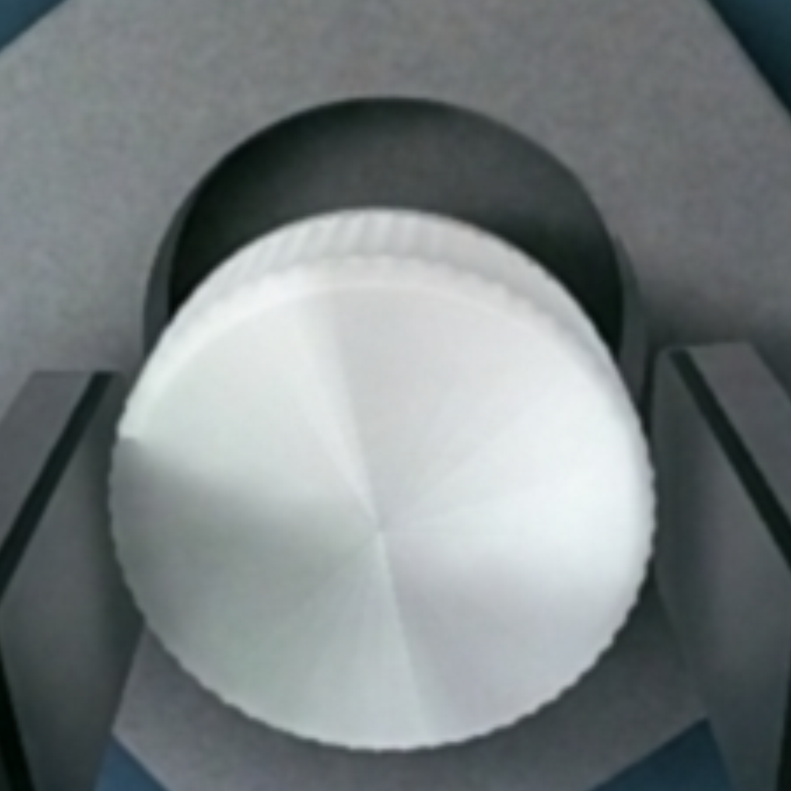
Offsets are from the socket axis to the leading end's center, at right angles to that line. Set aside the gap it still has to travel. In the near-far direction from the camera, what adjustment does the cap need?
Move it nearer the camera.
